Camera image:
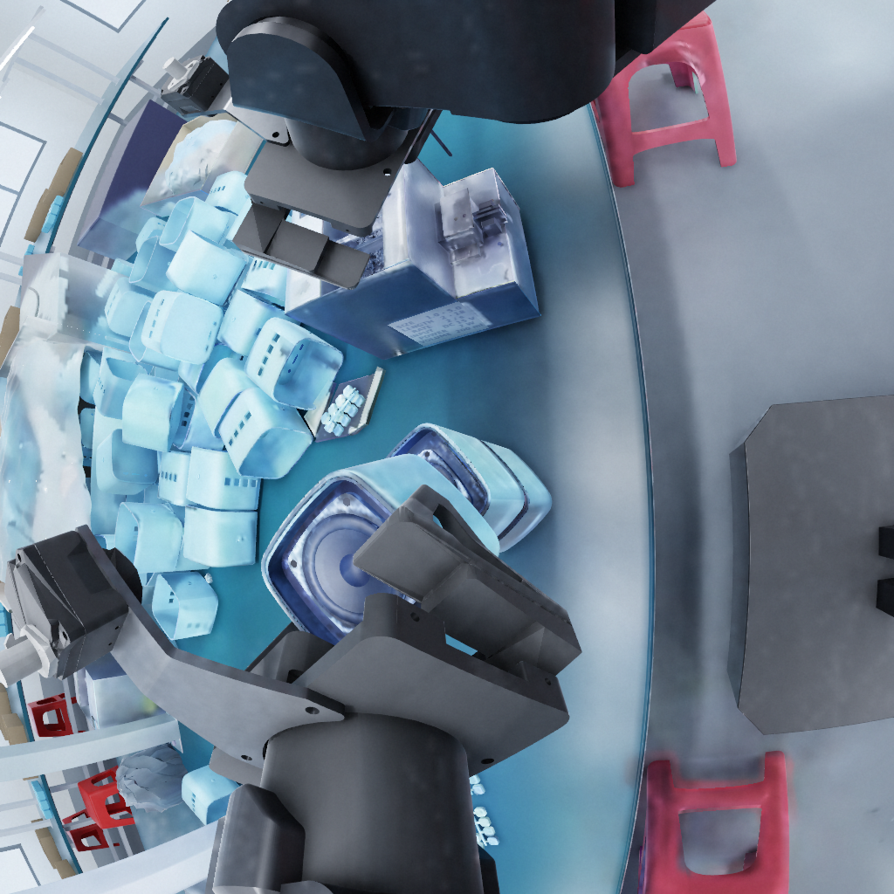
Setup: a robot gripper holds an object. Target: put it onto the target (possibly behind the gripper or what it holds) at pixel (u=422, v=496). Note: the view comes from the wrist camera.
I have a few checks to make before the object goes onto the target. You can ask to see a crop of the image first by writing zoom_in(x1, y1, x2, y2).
zoom_in(170, 250, 630, 710)
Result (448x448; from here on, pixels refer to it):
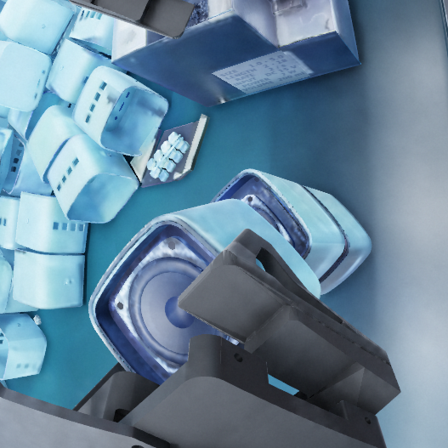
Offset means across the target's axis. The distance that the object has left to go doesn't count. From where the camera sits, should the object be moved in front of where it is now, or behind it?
behind
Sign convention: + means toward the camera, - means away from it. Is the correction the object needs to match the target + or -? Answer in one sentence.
The correction is -.
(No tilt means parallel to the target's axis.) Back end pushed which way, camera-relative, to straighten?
Away from the camera.
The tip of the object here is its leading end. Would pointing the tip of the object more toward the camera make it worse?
No
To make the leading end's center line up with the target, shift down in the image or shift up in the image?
Up
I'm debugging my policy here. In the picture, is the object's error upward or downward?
Downward
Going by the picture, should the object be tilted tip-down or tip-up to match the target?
tip-down
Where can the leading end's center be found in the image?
[236, 284]
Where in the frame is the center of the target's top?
[245, 239]
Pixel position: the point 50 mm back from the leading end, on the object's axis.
[191, 316]
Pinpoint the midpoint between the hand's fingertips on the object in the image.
[202, 293]
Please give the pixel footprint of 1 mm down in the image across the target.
1.6
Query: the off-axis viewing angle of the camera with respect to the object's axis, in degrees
27.9°
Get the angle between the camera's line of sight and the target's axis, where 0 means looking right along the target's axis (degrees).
30.6°
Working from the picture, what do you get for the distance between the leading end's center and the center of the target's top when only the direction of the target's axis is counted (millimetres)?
44 mm
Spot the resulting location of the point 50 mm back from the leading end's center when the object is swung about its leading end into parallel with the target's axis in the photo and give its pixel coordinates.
[174, 291]
